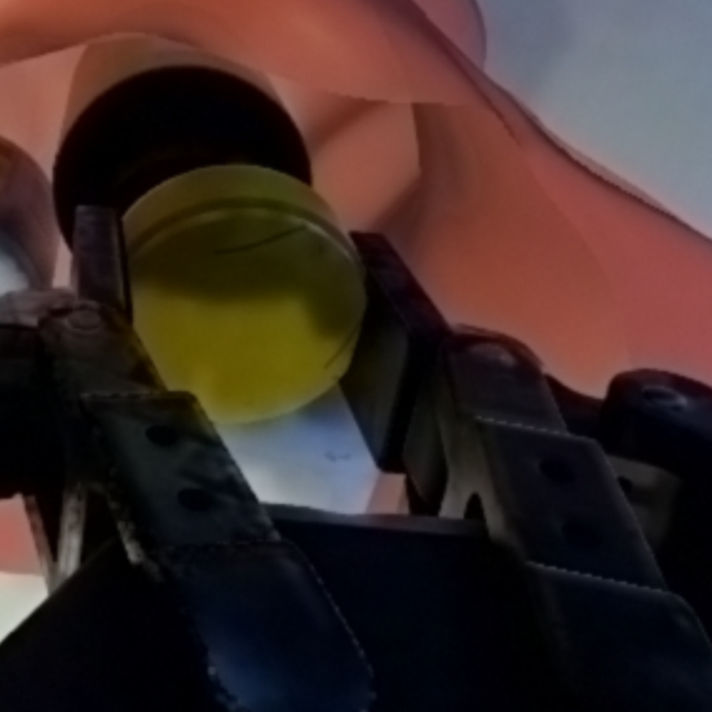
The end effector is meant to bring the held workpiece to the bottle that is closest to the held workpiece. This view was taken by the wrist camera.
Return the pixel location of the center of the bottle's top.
[189, 245]
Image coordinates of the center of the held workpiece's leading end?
[225, 272]
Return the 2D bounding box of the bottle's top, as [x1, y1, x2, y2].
[95, 156, 284, 330]
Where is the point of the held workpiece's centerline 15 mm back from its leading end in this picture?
[238, 329]
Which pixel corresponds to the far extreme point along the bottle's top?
[206, 330]
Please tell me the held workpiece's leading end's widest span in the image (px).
248 px
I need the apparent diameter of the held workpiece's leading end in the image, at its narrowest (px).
201 px
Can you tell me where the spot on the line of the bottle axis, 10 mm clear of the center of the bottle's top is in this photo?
[192, 270]
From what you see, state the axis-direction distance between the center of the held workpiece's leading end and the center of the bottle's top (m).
0.0048 m
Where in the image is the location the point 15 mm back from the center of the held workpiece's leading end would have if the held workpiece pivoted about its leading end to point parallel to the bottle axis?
[235, 313]
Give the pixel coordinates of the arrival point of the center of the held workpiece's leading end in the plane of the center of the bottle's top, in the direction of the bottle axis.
[223, 260]
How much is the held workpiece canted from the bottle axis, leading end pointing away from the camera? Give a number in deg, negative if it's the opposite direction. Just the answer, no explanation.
-11
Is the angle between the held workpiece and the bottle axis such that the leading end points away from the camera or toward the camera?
Toward
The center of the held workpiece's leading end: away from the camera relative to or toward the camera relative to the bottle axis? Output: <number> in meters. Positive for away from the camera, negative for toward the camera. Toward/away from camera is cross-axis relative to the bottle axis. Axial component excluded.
0.0037
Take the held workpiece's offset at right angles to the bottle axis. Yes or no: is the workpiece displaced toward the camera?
No
